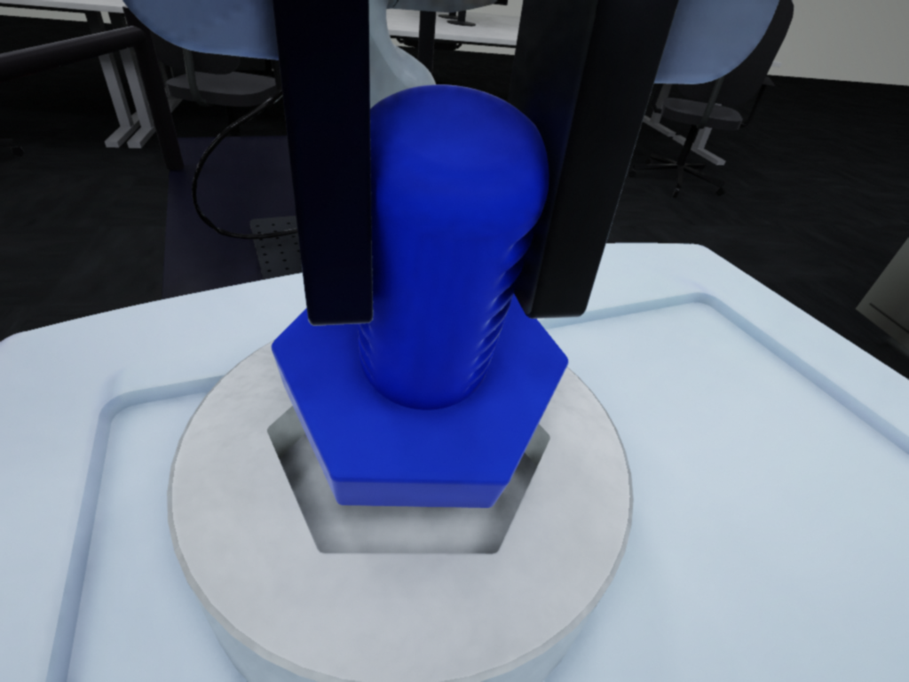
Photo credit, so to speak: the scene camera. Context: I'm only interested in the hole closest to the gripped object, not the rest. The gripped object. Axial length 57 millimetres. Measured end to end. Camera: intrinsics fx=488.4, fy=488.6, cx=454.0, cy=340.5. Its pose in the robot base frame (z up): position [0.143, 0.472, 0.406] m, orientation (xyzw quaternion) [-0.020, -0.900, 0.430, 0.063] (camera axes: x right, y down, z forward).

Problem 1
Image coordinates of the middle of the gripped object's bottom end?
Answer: [419, 390]
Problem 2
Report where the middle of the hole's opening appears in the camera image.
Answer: [412, 433]
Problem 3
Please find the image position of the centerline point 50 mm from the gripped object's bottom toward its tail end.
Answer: [447, 180]
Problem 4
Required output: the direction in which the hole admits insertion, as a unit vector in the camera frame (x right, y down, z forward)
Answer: [-0.10, 0.78, 0.62]
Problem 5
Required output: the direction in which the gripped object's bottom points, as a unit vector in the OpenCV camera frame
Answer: [-0.12, 0.56, 0.82]
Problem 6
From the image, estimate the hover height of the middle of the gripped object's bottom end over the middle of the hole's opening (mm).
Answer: 9.5 mm
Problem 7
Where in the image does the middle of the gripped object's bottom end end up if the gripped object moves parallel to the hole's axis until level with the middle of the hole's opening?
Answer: [417, 422]
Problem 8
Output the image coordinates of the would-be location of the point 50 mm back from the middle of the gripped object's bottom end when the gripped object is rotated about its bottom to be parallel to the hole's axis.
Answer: [439, 122]
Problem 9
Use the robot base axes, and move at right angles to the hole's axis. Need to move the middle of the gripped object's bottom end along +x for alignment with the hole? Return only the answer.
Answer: Yes
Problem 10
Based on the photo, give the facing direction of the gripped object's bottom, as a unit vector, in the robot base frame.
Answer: [0.00, -0.29, -0.96]
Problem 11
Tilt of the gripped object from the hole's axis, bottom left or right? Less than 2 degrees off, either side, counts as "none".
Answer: none
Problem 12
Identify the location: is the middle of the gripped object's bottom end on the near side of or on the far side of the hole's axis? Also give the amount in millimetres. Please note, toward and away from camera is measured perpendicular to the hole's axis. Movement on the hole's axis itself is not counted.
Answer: Far side, 2.9 mm
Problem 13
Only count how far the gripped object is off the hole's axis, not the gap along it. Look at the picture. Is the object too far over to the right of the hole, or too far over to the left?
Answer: right
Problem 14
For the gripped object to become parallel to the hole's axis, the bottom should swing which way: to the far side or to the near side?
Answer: Near side
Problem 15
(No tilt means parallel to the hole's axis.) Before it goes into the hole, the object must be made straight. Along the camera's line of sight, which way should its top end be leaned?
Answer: Away from the camera
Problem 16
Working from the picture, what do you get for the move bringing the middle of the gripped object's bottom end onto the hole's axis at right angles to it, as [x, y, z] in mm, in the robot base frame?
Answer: [1.1, 2.8, 0.0]
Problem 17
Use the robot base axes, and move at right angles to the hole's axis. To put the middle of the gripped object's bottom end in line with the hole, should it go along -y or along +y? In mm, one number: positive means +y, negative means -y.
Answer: 2.8
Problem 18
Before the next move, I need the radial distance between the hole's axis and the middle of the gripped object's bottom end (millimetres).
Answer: 3.0 mm
